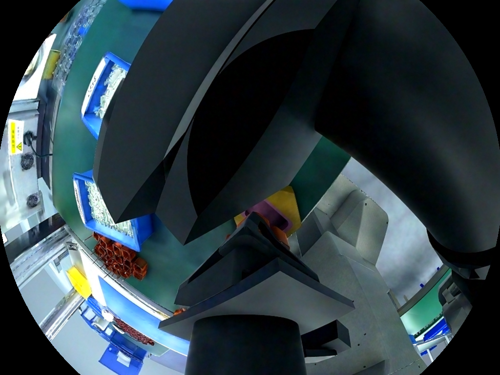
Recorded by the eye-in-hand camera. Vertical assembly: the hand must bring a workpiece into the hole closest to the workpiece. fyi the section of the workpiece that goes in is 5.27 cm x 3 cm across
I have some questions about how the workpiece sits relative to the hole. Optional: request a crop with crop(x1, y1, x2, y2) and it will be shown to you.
crop(220, 170, 330, 280)
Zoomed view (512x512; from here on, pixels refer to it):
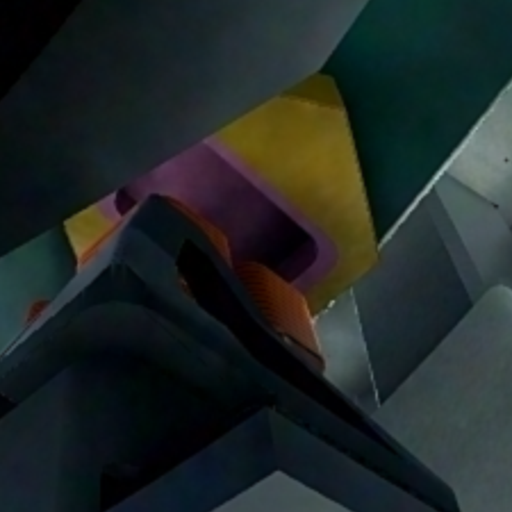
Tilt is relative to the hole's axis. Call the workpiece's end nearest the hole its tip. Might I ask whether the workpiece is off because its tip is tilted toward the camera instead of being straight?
Yes
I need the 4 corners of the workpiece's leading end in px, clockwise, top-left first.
(65, 266), (158, 182), (315, 302), (225, 371)
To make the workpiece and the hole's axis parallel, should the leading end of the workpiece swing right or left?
Right
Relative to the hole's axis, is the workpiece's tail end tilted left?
No
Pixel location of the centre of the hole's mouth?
(217, 227)
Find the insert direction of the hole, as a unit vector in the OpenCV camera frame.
[0.10, -0.32, 0.94]
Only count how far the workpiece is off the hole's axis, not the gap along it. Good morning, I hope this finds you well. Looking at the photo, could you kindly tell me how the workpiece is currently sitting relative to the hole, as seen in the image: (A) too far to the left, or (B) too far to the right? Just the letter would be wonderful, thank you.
A
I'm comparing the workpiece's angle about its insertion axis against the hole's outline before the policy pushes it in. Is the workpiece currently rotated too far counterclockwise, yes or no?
No.
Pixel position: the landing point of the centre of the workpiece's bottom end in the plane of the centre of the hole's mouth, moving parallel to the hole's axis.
(199, 219)
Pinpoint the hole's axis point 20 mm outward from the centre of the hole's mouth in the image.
(217, 266)
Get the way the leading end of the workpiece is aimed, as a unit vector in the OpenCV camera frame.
[-0.05, -0.44, 0.90]
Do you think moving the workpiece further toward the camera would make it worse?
Yes
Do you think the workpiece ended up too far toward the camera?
Yes
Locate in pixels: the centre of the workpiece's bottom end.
(195, 286)
